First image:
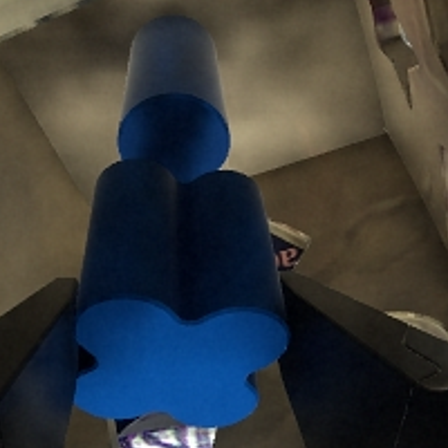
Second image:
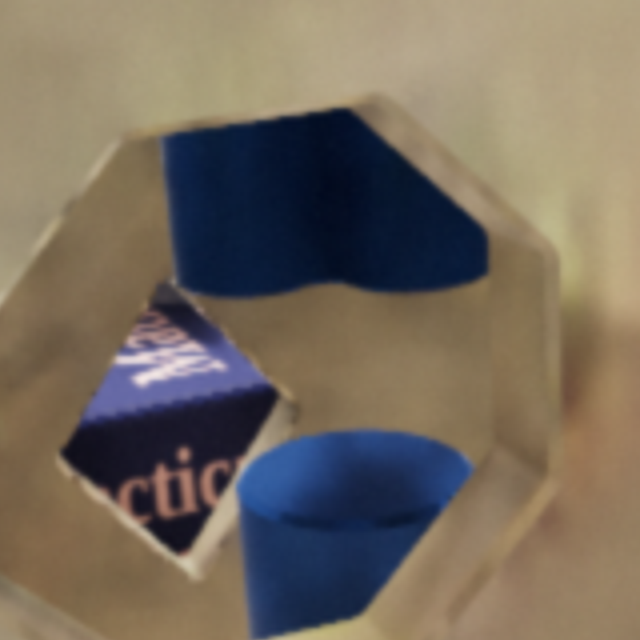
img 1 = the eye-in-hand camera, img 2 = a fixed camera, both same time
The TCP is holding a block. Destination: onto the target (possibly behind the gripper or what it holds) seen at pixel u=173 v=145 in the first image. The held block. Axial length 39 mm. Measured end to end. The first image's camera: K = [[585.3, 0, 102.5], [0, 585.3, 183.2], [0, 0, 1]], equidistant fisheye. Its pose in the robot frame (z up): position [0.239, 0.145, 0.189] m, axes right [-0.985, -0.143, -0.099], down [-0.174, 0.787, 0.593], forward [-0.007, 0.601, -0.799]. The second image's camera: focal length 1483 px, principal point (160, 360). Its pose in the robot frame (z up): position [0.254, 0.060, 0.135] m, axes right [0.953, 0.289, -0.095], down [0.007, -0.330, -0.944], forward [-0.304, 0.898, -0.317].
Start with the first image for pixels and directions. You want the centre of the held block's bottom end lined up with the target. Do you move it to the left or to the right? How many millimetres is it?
Right, 0.3 mm
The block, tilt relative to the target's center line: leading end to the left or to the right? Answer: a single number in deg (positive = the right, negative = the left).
-1
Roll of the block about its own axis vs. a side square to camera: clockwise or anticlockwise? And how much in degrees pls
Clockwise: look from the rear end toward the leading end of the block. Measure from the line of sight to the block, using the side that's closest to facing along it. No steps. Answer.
Clockwise, 10°
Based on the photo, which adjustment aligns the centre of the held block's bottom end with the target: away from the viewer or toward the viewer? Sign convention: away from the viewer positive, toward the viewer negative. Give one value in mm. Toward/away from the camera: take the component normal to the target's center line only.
-5.9
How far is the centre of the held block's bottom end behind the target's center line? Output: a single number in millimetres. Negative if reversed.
5.9
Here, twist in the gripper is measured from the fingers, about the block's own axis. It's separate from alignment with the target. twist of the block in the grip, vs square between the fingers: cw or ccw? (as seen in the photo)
cw
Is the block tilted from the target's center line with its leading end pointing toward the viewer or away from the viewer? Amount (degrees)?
Away, 1°
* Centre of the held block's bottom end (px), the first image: (172, 230)
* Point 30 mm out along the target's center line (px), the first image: (173, 221)
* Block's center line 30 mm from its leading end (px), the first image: (172, 332)
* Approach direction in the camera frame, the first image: [0.10, -0.59, 0.80]
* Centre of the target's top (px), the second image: (354, 471)
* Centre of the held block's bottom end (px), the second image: (343, 250)
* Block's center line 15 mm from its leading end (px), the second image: (334, 126)
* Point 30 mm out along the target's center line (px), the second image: (341, 230)
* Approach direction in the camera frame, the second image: [0.09, 0.94, 0.32]
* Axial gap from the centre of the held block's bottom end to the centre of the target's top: 26.0 mm
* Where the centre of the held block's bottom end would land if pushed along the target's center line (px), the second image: (355, 452)
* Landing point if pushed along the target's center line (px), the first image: (172, 164)
